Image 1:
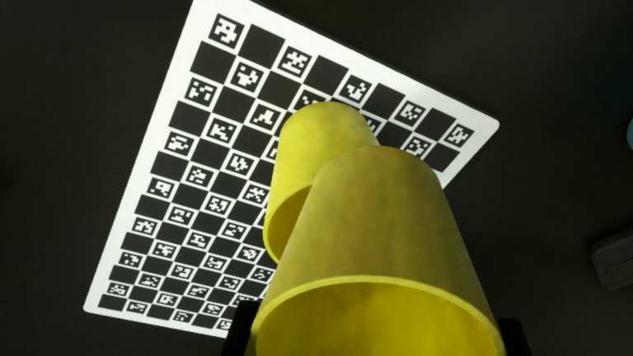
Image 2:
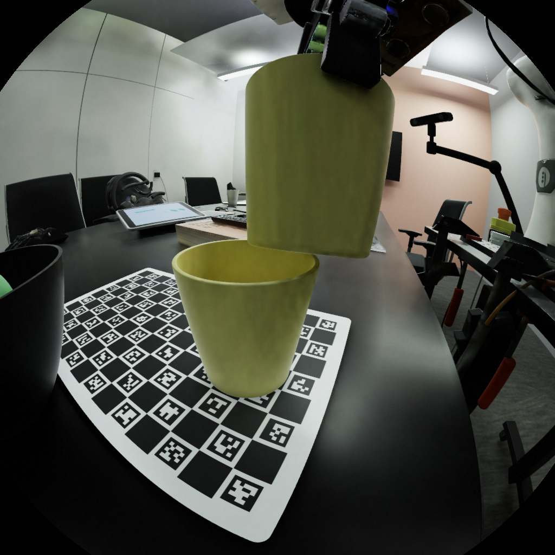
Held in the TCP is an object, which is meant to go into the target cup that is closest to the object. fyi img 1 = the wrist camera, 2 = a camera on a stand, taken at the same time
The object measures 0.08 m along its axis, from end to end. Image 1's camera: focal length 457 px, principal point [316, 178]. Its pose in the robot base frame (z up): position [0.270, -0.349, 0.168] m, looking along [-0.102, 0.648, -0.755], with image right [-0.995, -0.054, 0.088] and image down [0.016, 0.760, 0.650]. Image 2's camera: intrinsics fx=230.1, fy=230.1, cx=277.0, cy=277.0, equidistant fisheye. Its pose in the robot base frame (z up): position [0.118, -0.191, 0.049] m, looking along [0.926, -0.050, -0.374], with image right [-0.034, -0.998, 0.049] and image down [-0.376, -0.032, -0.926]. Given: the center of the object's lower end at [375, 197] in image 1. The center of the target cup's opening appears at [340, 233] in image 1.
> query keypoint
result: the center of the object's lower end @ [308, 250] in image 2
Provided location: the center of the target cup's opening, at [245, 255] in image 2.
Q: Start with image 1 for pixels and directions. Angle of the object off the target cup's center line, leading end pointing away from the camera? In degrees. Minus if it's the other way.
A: 6
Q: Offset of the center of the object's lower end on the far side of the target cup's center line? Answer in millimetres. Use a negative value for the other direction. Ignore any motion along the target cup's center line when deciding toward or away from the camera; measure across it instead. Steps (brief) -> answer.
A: Image 1: leading end at [375, 197], target cup at [340, 233]
Image 2: leading end at [308, 250], target cup at [245, 255]
Let g be the gap along the axis, d the offset away from image 1's camera, and s the offset to the right in image 1
s ≈ 19.7 mm
In image 1 it looks -13.1 mm out along the axis: 0.75 g + 0.66 d - 0.04 s = -13.1
In image 2 it looks 29.4 mm across the axis (right is positive): -0.99 d + 0.17 s = 29.4
Solving: g = 6.7 mm, d = -26.3 mm
So: -26.3
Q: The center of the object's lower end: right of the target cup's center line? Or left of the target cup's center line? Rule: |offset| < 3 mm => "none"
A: Right
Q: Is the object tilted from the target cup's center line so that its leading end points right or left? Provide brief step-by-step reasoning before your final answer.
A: Leading end at [375, 197]
50 mm back along its center line: [374, 284]
If it were straight, that would be at [401, 290]
The difference has a component of 25.4 px left
At about 2.76 px/mm, that's 25.4 / 2.76 = 9.2 mm
Its rear end leans asin(9.2 / 50) = 11° that way, so its leading end points right
So: Right
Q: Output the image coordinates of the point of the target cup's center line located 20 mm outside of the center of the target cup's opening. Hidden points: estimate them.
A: [346, 265]
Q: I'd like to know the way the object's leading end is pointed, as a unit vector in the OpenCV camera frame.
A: [0.12, -0.60, 0.79]
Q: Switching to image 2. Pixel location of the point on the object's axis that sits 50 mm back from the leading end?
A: [316, 151]
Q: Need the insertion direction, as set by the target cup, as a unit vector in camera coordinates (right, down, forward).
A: [-0.05, 0.93, 0.37]
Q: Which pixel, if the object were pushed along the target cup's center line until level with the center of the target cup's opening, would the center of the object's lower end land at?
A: [306, 264]
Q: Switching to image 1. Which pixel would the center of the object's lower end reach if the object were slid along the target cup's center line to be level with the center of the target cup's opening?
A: [372, 187]
